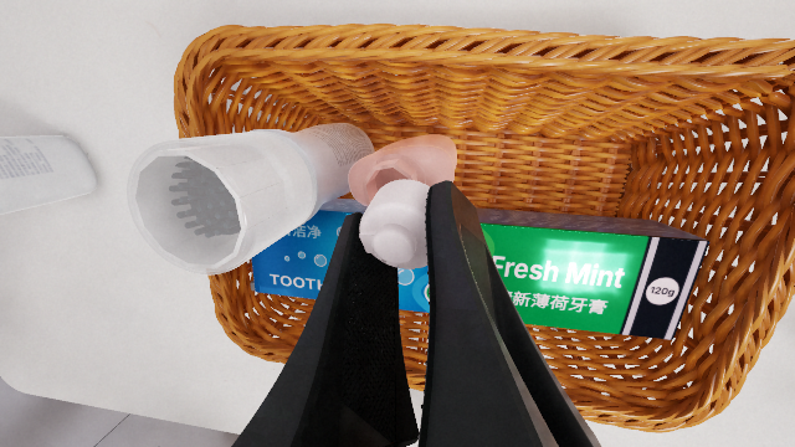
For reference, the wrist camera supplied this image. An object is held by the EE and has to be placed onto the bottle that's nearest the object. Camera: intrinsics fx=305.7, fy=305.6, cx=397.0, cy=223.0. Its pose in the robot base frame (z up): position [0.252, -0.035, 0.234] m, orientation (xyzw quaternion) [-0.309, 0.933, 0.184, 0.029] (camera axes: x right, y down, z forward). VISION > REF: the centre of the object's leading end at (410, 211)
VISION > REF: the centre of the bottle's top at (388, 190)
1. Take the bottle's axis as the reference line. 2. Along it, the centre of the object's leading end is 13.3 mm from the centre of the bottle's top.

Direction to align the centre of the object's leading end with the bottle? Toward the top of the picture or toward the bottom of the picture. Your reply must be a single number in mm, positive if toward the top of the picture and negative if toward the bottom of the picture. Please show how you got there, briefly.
Leading end at (410, 211), bottle at (388, 190)
Gap along the axis ≈ 13.3 mm
Pushed straight on, it lands at (415, 201)
Its miss has a component of 9.8 px toward the bottom of the picture
Scale that way ≈ 2.63 px/mm
Offset = 9.8 / 2.63 = 3.7 mm
Final answer: 3.7
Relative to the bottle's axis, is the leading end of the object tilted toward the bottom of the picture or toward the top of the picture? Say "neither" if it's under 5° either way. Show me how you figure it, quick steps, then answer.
Leading end at (410, 211)
10 mm back along its center line: (402, 230)
If it were straight, that would be at (406, 221)
The difference has a component of 10.1 px toward the bottom of the picture
At about 3.12 px/mm, that's 10.1 / 3.12 = 3.2 mm
Its back end leans asin(3.2 / 10) = 19° that way, so its leading end points toward the top of the picture
Final answer: up
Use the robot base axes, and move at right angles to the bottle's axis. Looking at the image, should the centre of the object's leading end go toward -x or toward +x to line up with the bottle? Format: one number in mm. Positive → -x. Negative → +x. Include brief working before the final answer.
Move to the right ≈ -10.0 mm, along [-0.82, -0.57, 0.00]
Move toward the bottom of the picture ≈ -3.7 mm, along [-0.57, 0.82, 0.00]
x: -10.0 × -0.82 + -3.7 × -0.57 = 10.3 mm
Final answer: -10.3
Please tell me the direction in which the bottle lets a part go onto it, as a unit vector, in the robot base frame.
[0.00, 0.00, -1.00]
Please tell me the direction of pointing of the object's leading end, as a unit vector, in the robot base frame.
[0.09, -0.33, -0.94]
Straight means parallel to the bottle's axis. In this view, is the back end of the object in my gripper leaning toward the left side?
Yes
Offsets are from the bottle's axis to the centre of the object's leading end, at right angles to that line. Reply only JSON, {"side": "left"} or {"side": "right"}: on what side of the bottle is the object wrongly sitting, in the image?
{"side": "right"}
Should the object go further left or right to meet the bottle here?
left
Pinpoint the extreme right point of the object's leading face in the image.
(449, 216)
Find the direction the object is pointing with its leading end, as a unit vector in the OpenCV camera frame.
[0.27, -0.60, 0.75]
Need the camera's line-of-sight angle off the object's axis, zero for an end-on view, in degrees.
39°
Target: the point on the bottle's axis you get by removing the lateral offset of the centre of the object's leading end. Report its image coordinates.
(380, 199)
